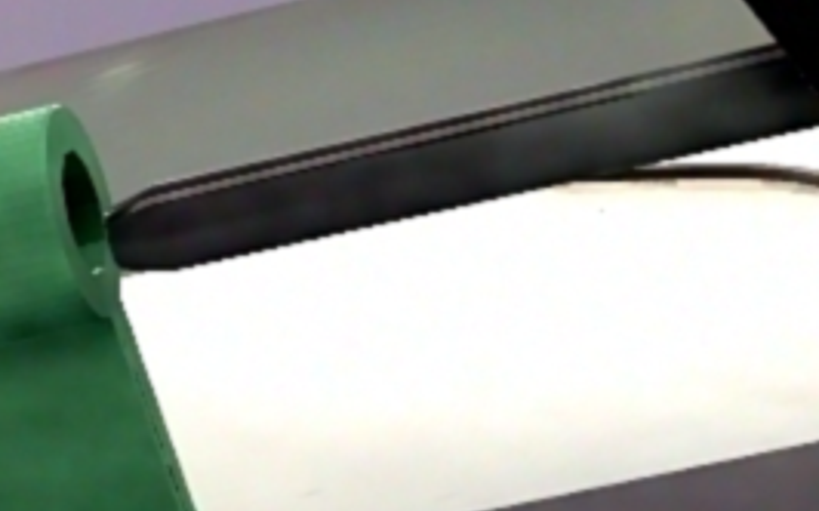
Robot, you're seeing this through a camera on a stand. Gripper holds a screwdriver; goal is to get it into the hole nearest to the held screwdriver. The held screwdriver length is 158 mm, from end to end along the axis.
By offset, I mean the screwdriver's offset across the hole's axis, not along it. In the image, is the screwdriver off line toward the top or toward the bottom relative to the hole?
Toward the bottom

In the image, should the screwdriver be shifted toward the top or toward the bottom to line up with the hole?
Toward the top

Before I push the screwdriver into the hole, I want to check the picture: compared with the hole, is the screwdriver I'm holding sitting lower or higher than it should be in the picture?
lower
